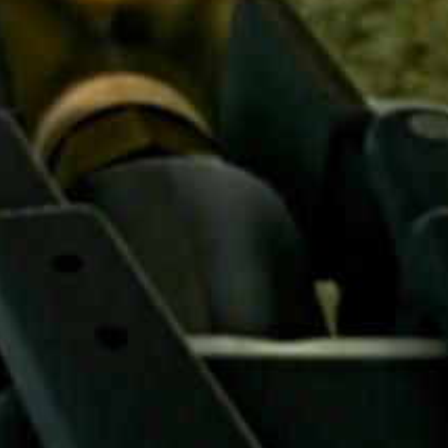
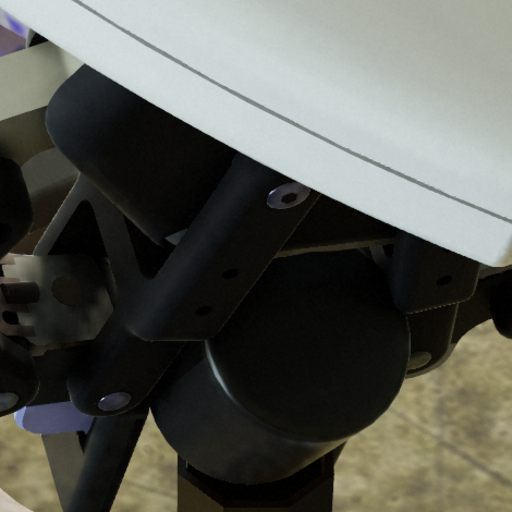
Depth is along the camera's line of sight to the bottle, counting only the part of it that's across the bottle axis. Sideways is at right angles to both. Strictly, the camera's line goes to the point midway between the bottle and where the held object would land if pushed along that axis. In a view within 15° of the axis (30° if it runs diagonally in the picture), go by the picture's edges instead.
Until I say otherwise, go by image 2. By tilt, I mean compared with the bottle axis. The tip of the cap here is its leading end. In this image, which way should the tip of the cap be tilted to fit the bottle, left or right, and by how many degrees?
Right, 17 degrees
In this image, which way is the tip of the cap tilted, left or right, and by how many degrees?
Left, 17 degrees
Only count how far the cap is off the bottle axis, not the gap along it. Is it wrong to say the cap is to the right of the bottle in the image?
Yes
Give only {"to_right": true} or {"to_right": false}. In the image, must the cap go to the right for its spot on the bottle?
{"to_right": true}
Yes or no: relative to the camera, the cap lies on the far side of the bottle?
Yes
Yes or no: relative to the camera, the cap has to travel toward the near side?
Yes
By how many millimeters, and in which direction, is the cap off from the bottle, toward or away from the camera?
2.9 mm away from the camera
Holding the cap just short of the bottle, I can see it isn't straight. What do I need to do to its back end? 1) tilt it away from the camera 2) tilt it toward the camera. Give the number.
1
